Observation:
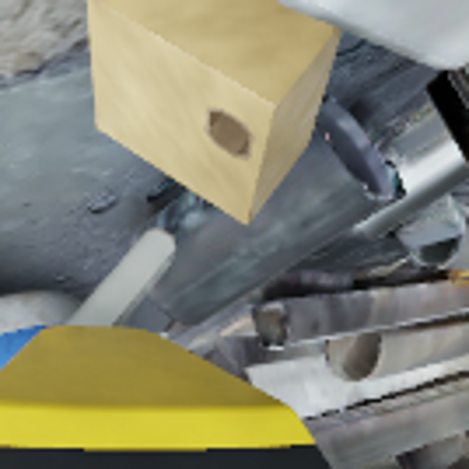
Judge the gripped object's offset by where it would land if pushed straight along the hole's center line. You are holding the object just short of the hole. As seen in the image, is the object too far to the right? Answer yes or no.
Yes
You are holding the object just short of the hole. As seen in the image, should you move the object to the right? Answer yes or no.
No
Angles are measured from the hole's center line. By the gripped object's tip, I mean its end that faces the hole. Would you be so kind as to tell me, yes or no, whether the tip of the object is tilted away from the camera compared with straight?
Yes
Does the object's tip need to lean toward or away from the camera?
It needs to lean toward the camera.
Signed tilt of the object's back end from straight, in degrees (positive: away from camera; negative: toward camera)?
-17°
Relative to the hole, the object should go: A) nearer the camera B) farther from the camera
B
